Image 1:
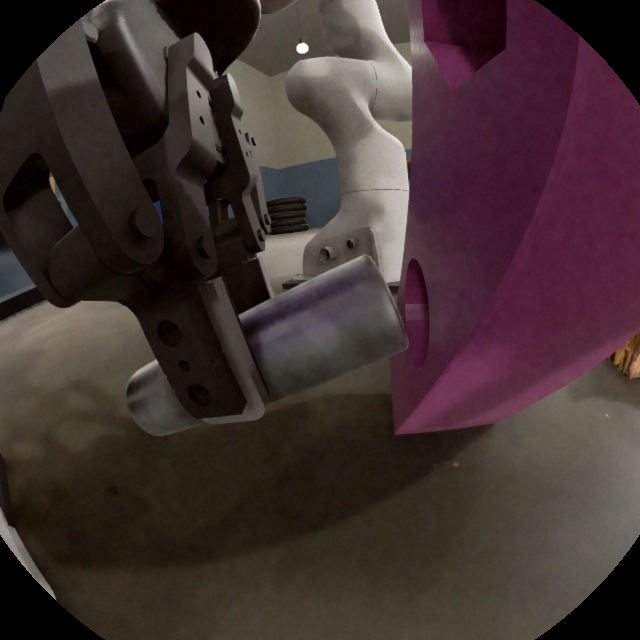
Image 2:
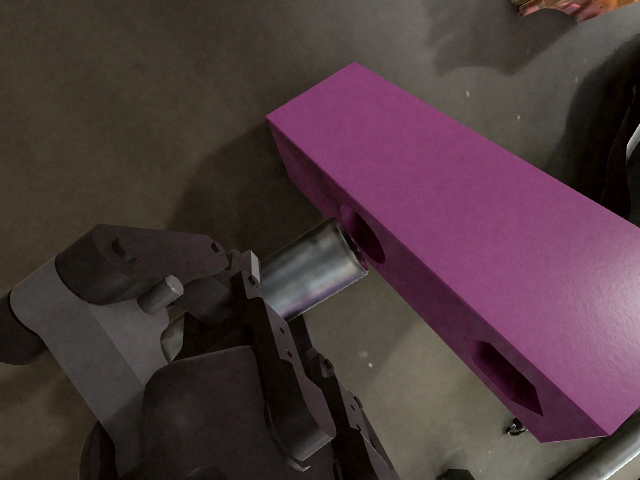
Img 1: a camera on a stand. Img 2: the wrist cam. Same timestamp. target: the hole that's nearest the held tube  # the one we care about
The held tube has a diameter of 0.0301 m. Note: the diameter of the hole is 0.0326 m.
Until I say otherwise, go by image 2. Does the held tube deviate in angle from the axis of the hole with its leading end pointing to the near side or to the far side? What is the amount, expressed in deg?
21 deg to the near side
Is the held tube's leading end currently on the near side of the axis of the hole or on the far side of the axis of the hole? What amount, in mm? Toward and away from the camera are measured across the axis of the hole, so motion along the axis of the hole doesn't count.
4.3 mm to the near side
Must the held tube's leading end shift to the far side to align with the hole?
yes
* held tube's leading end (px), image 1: (389, 300)
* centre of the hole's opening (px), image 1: (414, 314)
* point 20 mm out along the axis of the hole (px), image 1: (347, 317)
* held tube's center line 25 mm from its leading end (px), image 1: (312, 334)
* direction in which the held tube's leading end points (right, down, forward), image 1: [0.90, -0.40, -0.18]
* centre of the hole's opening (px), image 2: (361, 234)
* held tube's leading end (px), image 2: (351, 243)
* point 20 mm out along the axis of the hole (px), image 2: (326, 260)
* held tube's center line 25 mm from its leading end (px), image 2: (305, 272)
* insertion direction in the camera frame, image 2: [0.80, -0.57, 0.17]
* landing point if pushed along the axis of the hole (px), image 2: (364, 234)
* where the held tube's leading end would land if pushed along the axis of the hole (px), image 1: (414, 299)
